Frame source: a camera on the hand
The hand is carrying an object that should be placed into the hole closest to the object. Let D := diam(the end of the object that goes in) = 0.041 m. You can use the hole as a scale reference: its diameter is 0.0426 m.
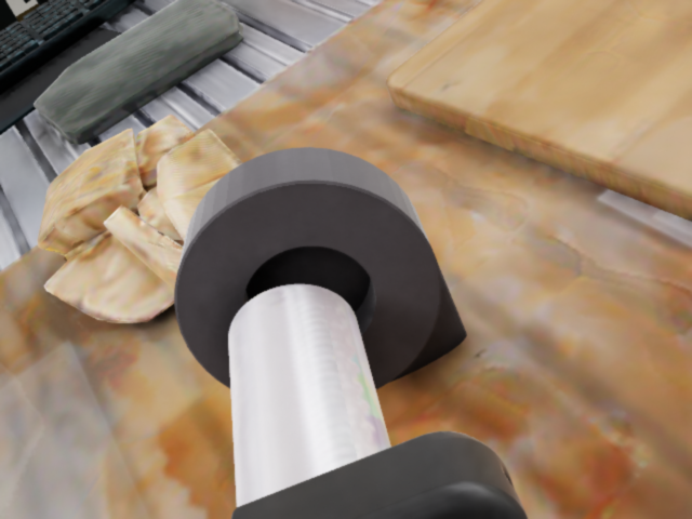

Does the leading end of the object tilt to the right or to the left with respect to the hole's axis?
left
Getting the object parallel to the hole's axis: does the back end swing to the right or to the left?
left
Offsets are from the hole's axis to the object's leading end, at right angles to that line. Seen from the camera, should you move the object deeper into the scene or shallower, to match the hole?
Shallower
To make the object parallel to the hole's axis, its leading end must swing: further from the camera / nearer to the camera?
further
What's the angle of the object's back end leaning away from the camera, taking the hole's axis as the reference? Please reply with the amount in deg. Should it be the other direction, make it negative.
8.0
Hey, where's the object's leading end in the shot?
(293, 333)
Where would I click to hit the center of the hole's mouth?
(310, 304)
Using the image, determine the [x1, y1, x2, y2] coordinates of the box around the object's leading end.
[228, 282, 356, 379]
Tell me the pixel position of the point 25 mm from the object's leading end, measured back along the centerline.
(302, 390)
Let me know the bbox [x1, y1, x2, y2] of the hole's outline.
[243, 246, 375, 358]
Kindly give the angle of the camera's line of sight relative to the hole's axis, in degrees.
32.2
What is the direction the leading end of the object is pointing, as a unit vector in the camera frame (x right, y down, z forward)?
[-0.16, -0.59, 0.79]
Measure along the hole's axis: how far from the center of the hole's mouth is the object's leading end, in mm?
6.6 mm
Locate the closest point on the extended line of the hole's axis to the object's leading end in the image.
(311, 316)
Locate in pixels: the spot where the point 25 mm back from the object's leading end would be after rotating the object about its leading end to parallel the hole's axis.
(296, 382)
